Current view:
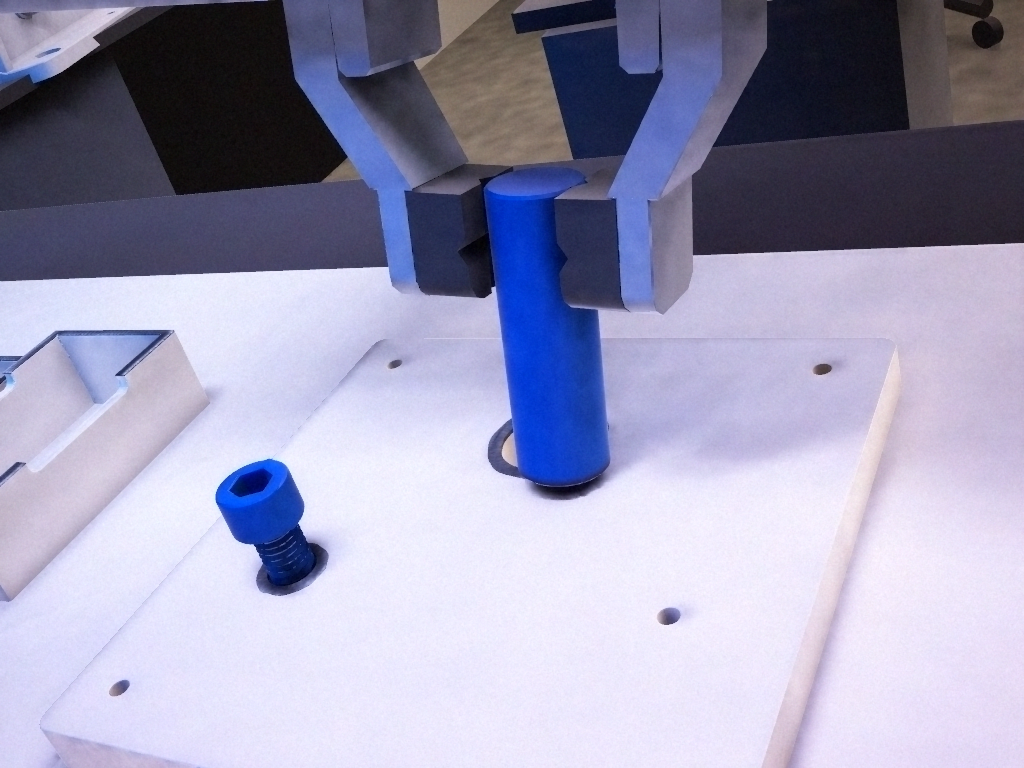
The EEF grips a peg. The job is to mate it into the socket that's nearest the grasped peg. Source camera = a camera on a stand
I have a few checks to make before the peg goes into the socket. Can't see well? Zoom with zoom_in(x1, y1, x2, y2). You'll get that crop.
zoom_in(210, 10, 810, 610)
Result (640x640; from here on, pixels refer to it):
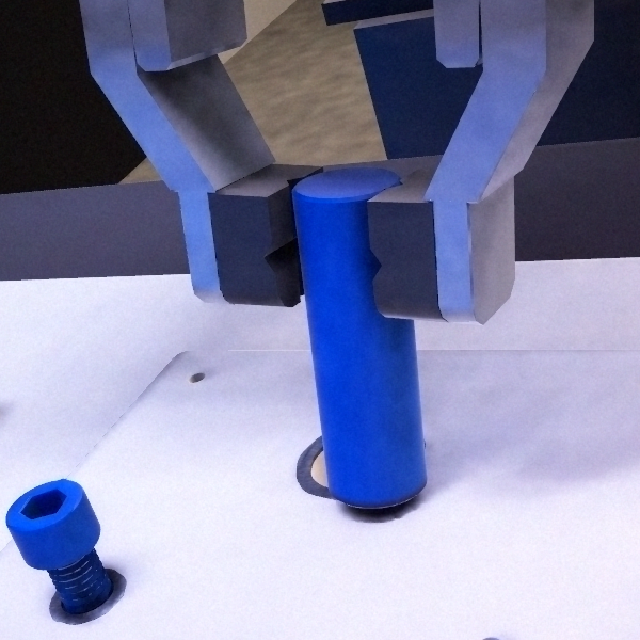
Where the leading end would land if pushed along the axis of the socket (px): (380, 493)
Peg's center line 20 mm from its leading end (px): (365, 369)
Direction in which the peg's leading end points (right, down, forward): [0.11, 0.90, 0.43]
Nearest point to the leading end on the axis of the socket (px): (356, 448)
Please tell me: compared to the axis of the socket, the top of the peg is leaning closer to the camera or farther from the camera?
Farther
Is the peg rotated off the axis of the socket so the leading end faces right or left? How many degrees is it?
10° left
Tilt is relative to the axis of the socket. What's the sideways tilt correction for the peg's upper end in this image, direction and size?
Left, 10°
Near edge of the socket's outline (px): (368, 485)
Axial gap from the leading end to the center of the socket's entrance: 2 mm
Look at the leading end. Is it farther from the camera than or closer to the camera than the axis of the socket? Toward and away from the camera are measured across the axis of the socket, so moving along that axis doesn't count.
Closer
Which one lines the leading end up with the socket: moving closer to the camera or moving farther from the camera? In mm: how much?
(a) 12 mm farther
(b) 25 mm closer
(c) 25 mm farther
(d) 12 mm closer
a
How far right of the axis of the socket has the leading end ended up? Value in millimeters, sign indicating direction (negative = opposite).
2
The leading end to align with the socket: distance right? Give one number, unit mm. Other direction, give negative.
-2
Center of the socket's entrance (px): (359, 457)
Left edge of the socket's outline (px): (310, 472)
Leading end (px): (377, 484)
